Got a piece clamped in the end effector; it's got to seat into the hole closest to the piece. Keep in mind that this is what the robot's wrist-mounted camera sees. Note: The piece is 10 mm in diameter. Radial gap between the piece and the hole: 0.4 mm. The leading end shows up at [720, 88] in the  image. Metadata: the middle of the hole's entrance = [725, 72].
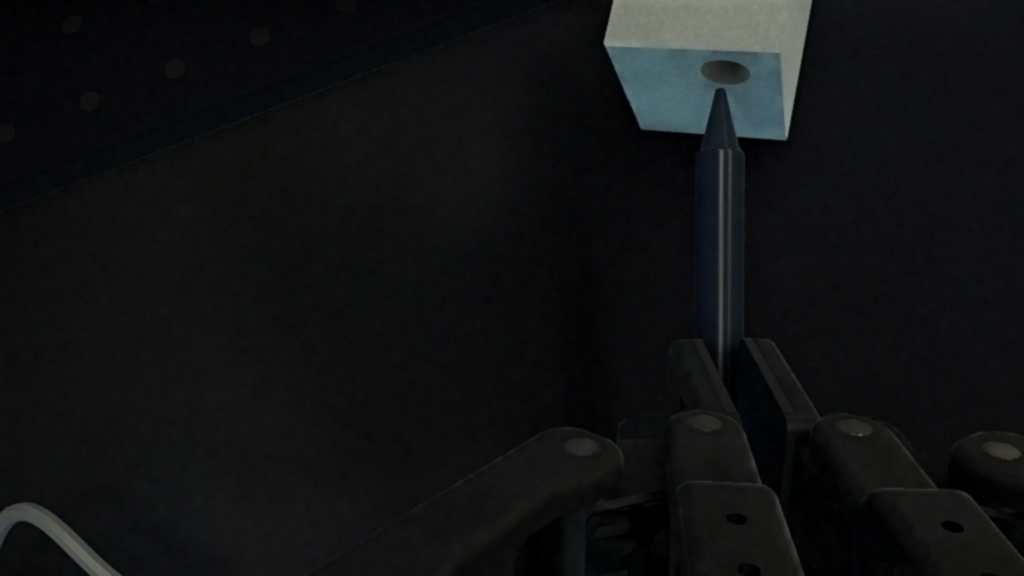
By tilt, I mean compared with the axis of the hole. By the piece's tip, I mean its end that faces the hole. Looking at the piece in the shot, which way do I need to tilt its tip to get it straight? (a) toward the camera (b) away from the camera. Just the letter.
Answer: b
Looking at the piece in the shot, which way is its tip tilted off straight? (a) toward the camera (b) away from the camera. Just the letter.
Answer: a
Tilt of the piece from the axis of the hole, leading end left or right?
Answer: left
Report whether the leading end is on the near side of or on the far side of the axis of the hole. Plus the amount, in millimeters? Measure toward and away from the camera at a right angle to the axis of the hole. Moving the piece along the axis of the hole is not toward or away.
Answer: near side, 6 mm
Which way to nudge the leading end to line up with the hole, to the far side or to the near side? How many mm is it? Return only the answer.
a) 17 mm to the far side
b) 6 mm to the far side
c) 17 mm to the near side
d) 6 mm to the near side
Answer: b
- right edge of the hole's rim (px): [750, 76]
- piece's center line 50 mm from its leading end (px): [718, 323]
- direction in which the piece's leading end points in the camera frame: [0.04, -0.99, 0.12]
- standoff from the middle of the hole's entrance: 7 mm
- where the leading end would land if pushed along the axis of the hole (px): [726, 58]
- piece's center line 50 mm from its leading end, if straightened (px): [675, 315]
